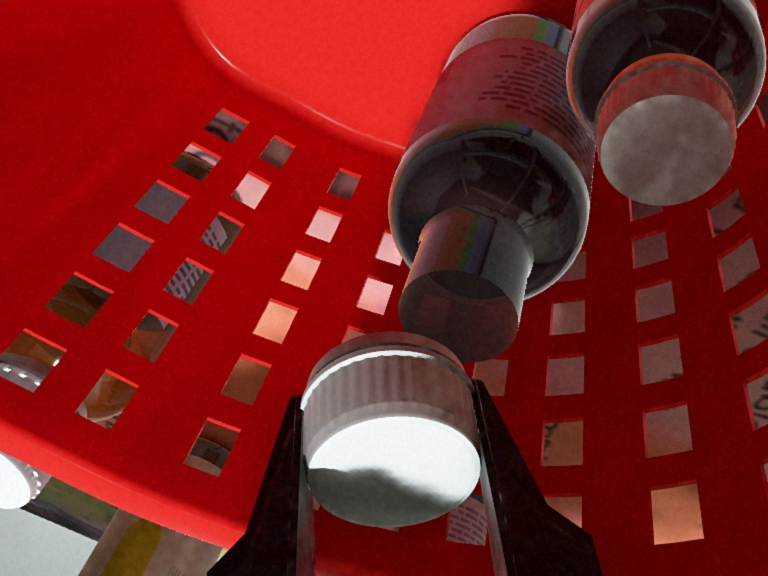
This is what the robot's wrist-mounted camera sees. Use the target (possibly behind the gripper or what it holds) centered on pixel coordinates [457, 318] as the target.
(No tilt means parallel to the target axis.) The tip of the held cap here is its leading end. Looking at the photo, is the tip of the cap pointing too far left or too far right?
It's pointing too far left.
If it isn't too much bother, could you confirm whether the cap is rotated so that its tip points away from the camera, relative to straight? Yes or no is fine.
Yes
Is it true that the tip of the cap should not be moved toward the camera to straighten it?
No
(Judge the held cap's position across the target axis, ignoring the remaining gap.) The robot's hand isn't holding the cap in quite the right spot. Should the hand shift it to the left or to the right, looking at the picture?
It should shift it to the right.
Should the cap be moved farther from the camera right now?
No
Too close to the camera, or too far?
Too far.
